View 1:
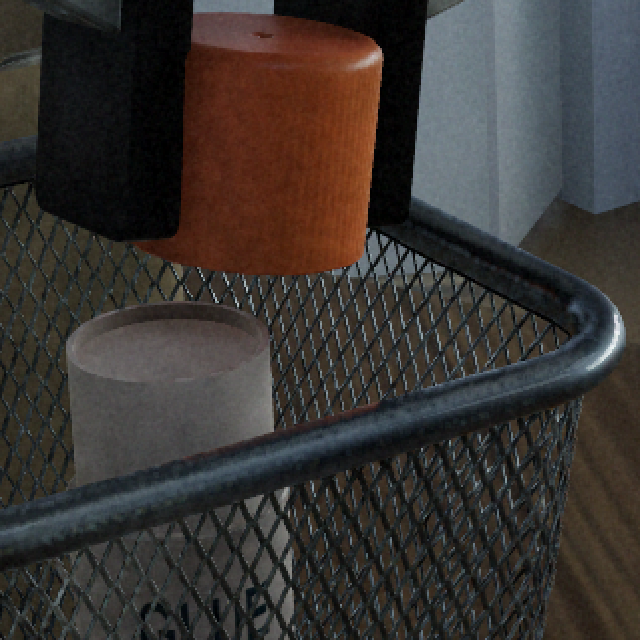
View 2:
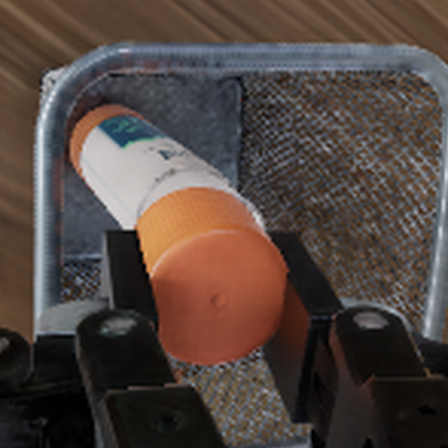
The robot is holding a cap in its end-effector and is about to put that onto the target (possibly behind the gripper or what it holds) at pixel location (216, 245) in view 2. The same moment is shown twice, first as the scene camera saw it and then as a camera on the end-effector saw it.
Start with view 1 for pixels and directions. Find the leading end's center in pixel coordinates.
(243, 241)

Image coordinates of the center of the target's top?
(167, 339)

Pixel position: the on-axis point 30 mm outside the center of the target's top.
(152, 95)

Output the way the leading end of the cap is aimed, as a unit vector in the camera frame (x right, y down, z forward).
[-0.07, 0.95, 0.31]

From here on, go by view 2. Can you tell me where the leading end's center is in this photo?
(194, 252)

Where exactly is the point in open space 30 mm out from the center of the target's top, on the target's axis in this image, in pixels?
(272, 296)

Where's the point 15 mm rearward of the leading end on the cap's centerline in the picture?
(208, 280)

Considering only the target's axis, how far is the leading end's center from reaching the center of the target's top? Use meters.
0.0111 m

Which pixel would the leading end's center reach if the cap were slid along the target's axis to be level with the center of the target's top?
(177, 235)

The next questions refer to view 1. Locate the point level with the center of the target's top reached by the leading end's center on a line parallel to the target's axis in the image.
(247, 328)

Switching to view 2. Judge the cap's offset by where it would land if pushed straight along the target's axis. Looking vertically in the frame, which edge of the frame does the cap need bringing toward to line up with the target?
The bottom edge

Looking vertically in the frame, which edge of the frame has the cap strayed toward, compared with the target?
The top edge

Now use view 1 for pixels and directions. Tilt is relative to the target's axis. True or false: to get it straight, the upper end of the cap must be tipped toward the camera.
True
